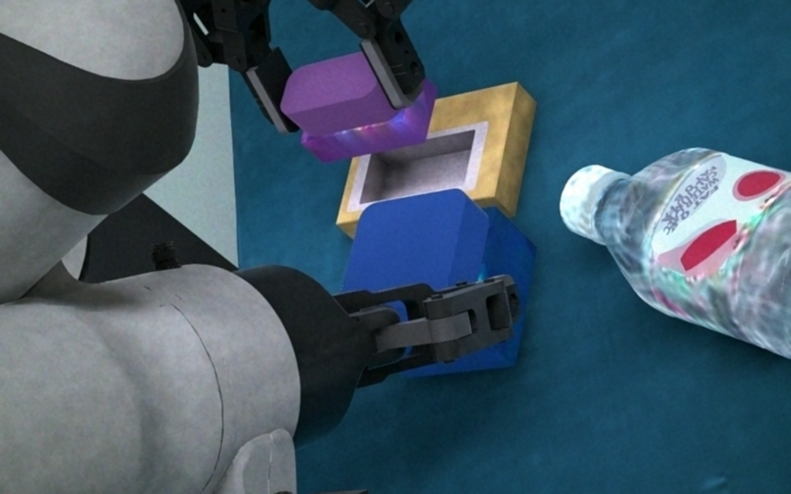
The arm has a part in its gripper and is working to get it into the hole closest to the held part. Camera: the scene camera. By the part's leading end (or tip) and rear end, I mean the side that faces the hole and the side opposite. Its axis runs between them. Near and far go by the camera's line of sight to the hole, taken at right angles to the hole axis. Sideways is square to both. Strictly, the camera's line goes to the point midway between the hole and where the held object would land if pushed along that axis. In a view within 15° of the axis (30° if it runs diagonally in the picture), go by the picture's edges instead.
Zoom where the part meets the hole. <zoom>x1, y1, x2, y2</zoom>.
<zoom>300, 0, 570, 270</zoom>
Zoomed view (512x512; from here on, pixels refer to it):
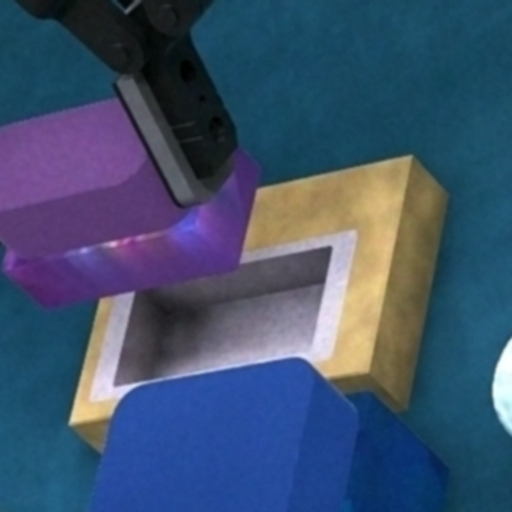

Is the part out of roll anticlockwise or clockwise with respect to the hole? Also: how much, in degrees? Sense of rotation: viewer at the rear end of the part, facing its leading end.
1 deg clockwise
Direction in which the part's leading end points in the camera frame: [0.57, 0.49, 0.66]
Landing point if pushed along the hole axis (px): [223, 308]
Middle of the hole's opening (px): [221, 317]

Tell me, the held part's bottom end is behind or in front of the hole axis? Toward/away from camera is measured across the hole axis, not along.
Behind
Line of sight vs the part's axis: 52 deg
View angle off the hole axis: 49 deg

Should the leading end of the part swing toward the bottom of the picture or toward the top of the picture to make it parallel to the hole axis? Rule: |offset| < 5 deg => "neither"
neither
